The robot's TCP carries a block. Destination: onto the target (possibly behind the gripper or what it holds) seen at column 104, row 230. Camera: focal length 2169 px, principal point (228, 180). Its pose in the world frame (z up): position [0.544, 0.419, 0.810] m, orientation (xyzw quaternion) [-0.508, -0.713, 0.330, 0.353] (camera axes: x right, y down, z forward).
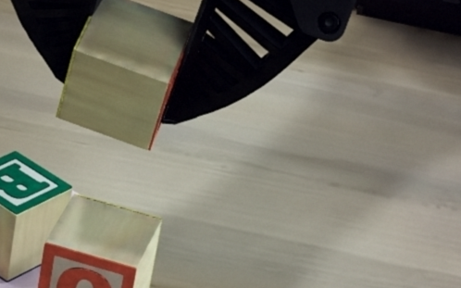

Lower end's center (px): (116, 104)
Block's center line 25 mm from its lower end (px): (133, 45)
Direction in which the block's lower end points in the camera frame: [-0.24, 0.67, 0.70]
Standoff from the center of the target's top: 33.3 mm
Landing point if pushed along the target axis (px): (101, 194)
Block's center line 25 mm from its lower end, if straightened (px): (128, 32)
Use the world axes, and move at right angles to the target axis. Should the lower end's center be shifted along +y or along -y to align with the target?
+y
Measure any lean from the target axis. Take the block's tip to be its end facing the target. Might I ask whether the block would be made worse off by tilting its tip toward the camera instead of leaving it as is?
No
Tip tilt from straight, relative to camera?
13° away from the camera.
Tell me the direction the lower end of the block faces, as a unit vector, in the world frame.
[-0.21, -0.13, -0.97]
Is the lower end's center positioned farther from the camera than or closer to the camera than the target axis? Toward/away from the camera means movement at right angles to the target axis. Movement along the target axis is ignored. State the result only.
Farther
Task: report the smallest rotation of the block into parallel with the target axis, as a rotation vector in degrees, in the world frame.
[7, -12, 0]
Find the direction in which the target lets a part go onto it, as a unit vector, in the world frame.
[0.00, 0.00, -1.00]
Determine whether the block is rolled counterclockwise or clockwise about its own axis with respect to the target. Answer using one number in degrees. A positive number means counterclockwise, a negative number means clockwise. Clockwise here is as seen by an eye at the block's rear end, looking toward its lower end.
2
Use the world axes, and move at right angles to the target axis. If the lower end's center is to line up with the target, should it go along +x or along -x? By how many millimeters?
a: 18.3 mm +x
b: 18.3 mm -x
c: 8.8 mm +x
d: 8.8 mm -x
a
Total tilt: 14°
